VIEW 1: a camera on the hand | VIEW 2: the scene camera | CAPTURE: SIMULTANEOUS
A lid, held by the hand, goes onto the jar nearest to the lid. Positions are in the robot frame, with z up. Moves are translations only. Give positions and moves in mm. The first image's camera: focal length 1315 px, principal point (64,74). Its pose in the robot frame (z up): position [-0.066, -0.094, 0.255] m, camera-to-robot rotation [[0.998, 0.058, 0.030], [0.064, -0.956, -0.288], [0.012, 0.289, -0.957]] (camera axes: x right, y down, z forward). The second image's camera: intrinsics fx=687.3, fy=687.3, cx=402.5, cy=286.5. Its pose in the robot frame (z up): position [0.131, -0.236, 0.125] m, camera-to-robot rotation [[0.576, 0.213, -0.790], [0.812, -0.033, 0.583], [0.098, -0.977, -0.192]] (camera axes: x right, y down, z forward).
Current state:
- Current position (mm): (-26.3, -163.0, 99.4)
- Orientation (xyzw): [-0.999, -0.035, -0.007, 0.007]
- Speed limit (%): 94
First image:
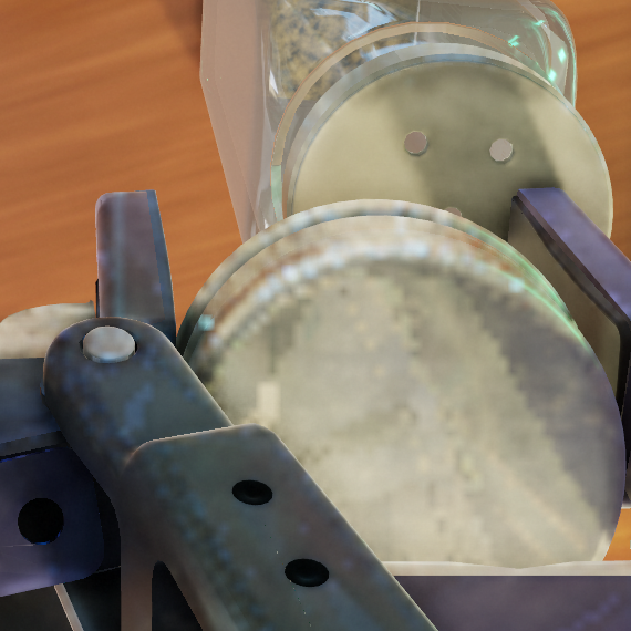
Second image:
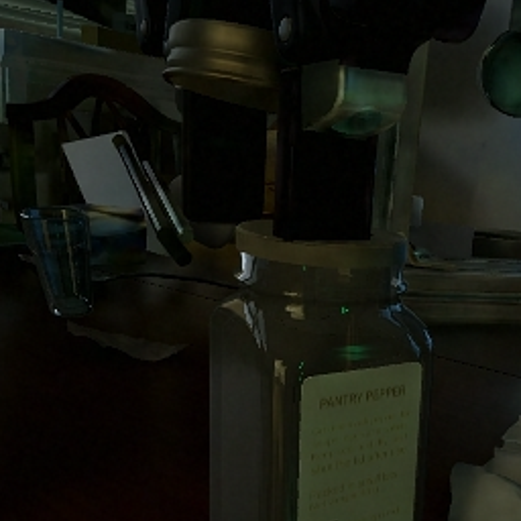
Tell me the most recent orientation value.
[-0.999, -0.035, -0.007, 0.007]
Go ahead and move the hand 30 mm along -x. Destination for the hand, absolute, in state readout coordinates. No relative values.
(-56.3, -163.0, 99.4)
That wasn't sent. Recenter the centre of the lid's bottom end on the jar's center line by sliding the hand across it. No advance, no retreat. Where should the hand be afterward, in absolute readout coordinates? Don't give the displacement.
(-12.0, -152.3, 99.4)
